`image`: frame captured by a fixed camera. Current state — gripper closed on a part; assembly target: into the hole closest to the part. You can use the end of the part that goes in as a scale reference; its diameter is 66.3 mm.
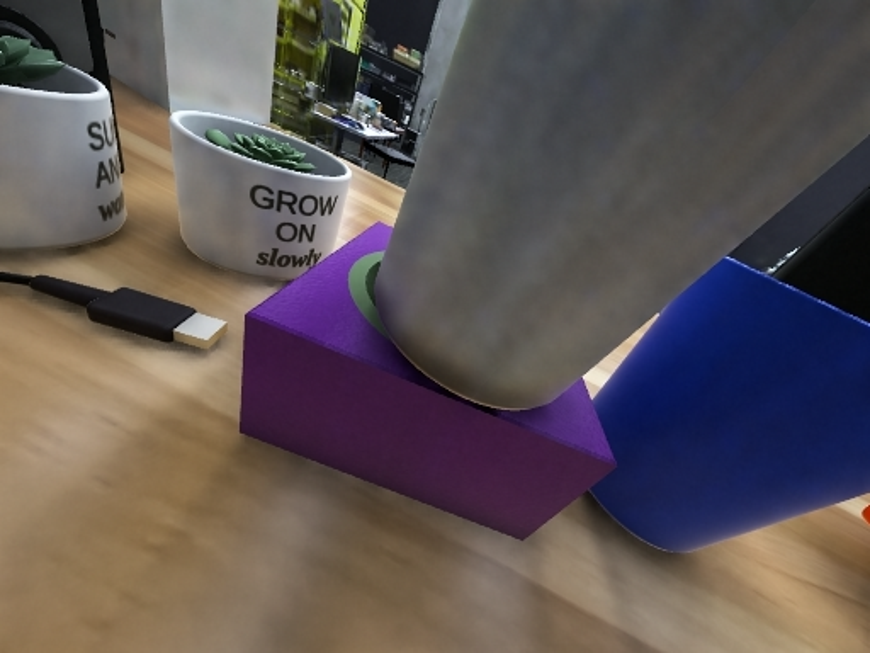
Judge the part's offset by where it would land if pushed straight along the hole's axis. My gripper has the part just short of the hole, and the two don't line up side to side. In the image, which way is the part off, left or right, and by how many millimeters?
Right, 7.9 mm

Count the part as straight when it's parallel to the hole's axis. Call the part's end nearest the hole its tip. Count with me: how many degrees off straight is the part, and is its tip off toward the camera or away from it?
2.9 degrees, away from the camera.

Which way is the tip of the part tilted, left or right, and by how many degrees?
Left, 4.3 degrees

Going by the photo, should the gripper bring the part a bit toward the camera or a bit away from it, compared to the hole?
A bit away from the camera, 16.3 mm.

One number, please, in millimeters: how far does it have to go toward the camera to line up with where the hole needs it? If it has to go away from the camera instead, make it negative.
-16.3 mm

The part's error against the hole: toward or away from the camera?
Toward
